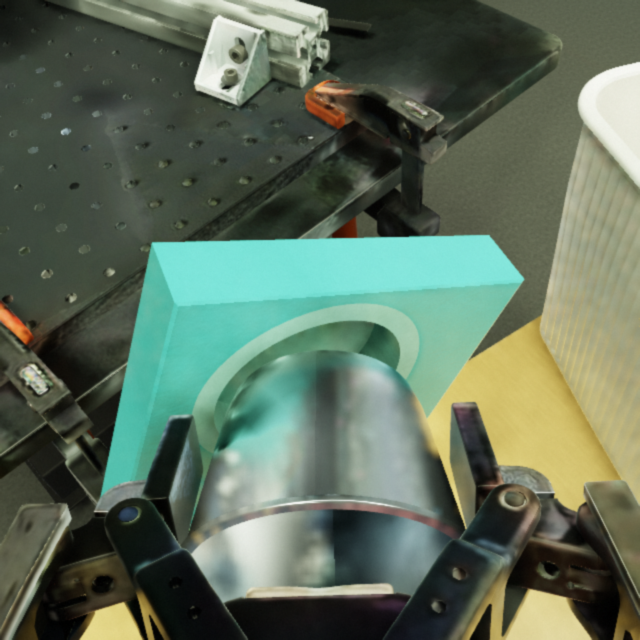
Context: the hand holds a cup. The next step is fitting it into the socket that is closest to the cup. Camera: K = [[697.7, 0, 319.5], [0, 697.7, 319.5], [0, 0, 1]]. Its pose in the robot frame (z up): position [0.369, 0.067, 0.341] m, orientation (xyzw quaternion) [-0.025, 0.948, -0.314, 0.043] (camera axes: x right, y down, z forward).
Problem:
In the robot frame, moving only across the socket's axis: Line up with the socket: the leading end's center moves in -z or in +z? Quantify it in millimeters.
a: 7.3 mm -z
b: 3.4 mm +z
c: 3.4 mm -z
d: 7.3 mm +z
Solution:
a

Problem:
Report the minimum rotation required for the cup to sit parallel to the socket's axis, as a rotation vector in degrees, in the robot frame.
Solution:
[-6, -3, 22]

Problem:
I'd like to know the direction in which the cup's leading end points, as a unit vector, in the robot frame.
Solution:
[0.09, -0.99, -0.11]

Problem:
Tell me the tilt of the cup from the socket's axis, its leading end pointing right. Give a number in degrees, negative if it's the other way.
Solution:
20

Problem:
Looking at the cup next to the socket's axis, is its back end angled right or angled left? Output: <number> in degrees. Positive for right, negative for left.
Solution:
-20

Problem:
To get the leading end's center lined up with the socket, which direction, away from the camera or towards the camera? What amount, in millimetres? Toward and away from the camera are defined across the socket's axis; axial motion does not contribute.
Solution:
Away, 7.1 mm

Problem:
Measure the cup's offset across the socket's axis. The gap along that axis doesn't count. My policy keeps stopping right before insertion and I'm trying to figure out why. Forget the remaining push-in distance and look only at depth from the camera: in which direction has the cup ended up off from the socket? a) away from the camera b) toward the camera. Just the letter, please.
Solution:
b

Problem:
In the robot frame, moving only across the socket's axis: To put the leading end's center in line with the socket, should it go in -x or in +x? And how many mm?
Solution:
+x, 0.6 mm

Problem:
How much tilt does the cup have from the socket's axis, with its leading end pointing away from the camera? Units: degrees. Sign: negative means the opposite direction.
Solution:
11

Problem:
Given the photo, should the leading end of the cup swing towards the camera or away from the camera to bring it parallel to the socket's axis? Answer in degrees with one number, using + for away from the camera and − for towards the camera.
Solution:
-11

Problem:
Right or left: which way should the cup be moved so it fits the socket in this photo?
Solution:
left

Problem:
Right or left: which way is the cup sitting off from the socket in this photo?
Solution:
right
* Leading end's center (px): (324, 405)
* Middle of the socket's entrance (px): (310, 389)
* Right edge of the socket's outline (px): (399, 345)
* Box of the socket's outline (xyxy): [213, 320, 400, 448]
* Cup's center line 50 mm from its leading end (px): (327, 556)
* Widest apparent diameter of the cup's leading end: 179 px
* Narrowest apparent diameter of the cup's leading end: 107 px
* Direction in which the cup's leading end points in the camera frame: [-0.01, -0.73, 0.69]
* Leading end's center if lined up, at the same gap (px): (323, 417)
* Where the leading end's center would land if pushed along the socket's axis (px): (310, 377)
